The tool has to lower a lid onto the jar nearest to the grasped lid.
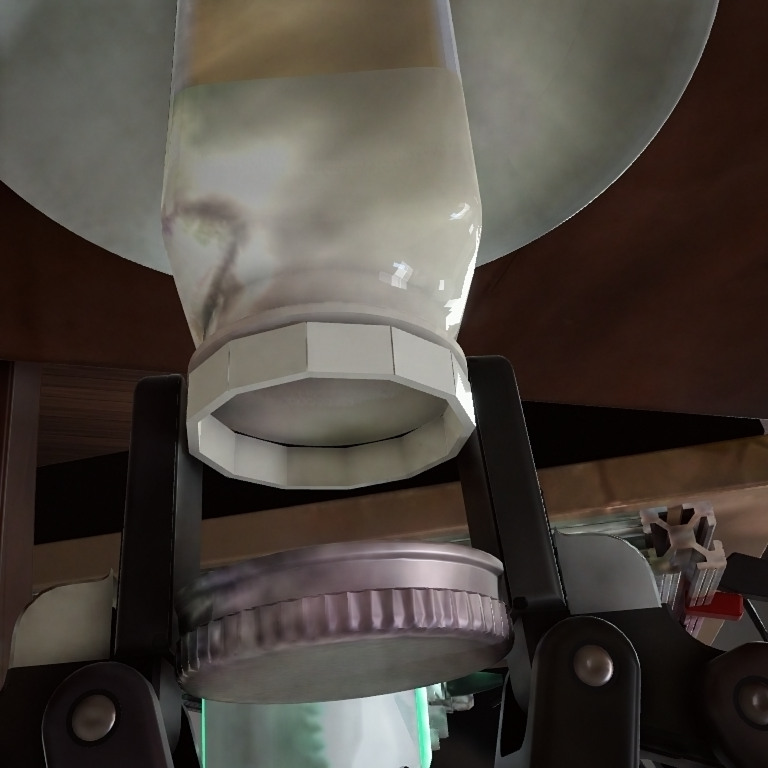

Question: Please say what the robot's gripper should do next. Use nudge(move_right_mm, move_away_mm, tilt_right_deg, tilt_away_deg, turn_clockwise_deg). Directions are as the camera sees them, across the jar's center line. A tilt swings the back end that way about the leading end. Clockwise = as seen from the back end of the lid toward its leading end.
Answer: nudge(-0.6, -8.9, -3, 2, 0)
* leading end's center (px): [341, 594]
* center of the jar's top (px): [331, 440]
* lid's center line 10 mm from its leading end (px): [349, 673]
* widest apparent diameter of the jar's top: 287 px
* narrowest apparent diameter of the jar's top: 119 px
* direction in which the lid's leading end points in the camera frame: [-0.12, -0.86, 0.49]
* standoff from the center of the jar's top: 18.6 mm
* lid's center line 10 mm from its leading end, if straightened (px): [344, 673]
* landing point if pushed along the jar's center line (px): [336, 465]
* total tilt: 4 deg
